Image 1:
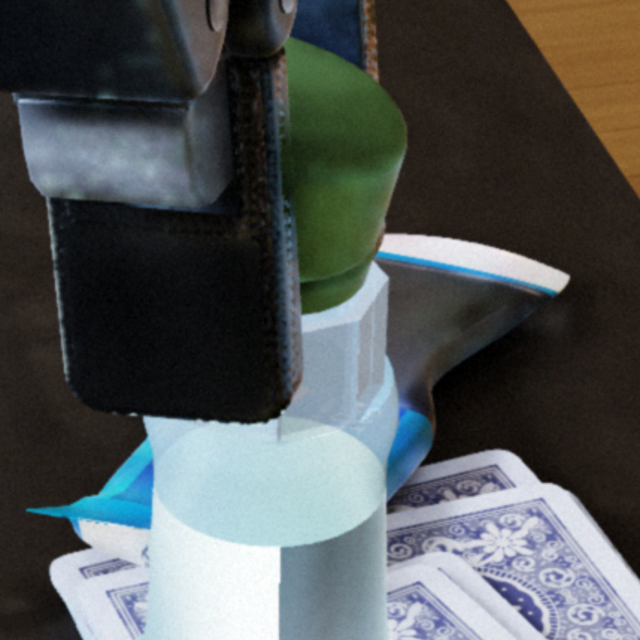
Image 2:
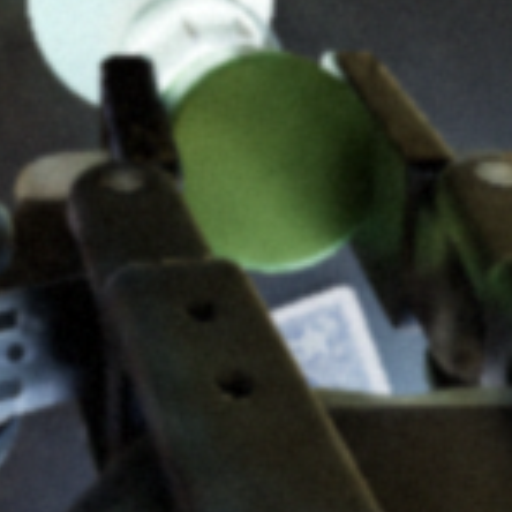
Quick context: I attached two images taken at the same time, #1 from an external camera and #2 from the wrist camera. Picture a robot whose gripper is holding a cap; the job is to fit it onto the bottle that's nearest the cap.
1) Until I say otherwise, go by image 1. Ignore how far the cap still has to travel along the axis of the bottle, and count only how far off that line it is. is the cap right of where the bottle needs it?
no
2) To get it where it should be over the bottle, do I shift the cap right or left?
right
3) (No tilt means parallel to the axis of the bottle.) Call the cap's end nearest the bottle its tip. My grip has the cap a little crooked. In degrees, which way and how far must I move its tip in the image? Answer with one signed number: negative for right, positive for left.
-13°
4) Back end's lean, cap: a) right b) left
a
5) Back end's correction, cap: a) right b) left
b
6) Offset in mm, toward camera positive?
1.5 mm
